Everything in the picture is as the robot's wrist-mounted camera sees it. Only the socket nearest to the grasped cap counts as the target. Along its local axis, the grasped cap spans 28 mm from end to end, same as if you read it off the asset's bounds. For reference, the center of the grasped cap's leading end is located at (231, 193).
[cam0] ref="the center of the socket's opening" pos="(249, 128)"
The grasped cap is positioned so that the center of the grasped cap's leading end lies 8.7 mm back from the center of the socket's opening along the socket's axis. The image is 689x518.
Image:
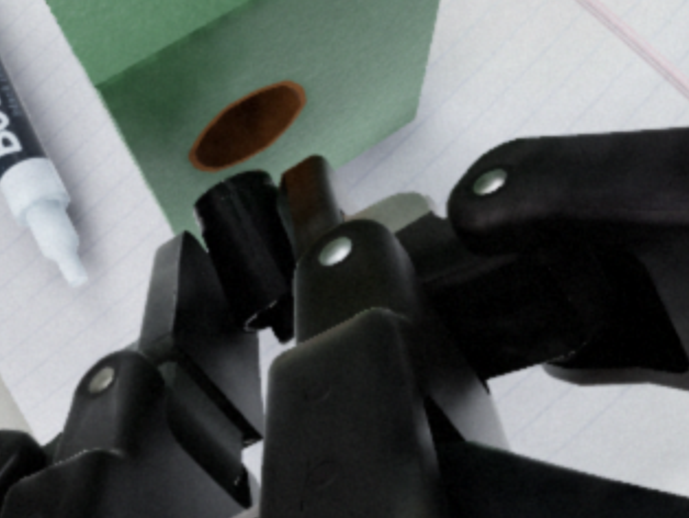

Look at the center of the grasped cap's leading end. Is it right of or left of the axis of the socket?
Left
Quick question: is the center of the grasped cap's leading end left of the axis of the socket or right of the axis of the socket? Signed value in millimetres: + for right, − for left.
-9
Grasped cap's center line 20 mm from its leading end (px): (283, 292)
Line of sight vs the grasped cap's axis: 69°
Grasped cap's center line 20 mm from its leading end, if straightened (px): (293, 286)
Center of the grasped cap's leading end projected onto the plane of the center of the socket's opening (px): (206, 155)
